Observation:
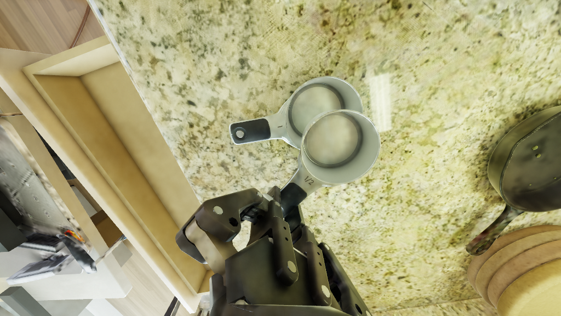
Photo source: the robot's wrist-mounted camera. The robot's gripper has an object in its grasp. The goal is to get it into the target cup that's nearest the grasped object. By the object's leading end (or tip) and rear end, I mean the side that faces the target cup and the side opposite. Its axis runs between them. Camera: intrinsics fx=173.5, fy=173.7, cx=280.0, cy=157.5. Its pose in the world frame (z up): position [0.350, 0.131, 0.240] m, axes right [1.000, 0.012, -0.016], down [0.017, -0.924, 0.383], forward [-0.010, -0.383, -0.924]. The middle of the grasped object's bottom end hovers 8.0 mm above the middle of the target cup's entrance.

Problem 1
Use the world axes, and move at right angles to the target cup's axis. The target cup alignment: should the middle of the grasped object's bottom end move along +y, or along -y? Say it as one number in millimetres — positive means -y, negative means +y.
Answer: -21.9
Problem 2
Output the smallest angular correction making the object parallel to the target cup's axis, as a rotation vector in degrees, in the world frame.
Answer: [2, 2, 0]
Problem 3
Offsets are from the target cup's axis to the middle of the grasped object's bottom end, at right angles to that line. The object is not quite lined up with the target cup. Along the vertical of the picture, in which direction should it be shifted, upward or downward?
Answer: Upward
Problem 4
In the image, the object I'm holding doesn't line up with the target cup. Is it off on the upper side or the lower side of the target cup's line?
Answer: lower
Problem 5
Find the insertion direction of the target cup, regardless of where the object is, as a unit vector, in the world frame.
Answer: [0.00, 0.00, -1.00]
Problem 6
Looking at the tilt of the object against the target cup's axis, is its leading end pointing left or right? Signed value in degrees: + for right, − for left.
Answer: 2
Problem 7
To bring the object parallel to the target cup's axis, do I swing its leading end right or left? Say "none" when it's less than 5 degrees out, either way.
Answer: none
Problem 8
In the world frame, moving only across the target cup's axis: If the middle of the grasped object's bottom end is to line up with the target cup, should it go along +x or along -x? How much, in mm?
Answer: -x, 9.9 mm
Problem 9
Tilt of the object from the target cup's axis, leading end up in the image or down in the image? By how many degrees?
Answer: Down, 2 degrees
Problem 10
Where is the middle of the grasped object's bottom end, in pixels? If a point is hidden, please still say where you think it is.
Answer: [331, 140]
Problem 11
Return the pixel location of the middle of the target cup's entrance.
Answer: [323, 119]
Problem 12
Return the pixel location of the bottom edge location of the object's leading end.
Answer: [328, 168]
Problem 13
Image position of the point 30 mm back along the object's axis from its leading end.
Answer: [338, 148]
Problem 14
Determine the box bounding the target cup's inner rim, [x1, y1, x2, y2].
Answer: [285, 78, 362, 154]
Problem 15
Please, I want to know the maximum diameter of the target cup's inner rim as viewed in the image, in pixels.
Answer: 80 px
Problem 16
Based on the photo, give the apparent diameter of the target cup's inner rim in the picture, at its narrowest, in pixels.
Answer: 73 px
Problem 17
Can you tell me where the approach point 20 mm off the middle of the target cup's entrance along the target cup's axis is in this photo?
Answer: [327, 122]
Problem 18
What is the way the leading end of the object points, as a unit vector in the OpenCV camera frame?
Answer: [0.06, -0.34, 0.94]
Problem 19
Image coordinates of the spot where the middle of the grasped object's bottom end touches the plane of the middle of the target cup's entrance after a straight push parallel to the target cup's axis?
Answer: [329, 138]
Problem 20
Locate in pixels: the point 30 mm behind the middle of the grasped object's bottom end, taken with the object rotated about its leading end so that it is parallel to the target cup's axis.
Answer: [339, 149]
